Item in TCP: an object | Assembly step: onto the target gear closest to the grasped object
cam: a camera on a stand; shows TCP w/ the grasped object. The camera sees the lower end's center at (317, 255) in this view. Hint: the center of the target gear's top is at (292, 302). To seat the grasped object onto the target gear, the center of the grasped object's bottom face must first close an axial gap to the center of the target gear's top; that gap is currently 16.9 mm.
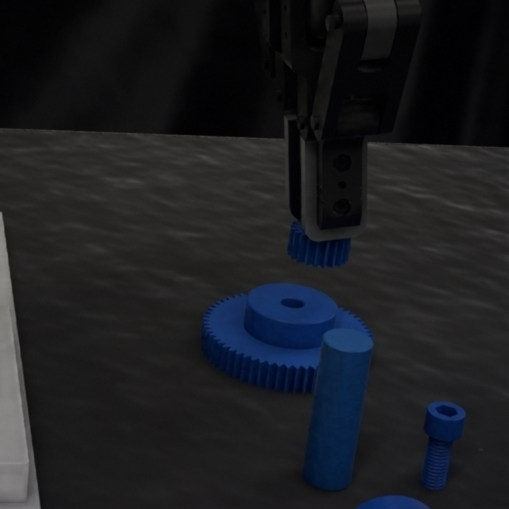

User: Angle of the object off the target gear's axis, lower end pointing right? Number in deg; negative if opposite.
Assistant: -0.2

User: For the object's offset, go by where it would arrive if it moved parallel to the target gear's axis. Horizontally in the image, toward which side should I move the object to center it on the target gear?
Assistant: The left.

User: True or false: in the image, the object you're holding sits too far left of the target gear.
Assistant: False

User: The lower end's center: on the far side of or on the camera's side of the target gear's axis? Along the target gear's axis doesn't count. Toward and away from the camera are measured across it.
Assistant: far side

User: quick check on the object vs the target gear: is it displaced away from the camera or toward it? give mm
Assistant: away from the camera, 5.4 mm

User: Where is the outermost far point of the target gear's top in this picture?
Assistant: (295, 283)

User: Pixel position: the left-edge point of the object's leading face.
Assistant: (287, 251)

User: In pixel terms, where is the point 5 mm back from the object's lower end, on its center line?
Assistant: (319, 242)

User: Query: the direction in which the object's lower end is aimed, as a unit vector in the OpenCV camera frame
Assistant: [-0.12, 0.92, 0.38]

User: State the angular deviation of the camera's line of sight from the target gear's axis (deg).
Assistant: 65.1 degrees

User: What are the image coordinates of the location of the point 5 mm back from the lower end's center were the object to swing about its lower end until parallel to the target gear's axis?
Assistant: (319, 243)

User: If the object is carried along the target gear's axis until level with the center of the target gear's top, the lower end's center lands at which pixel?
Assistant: (311, 298)
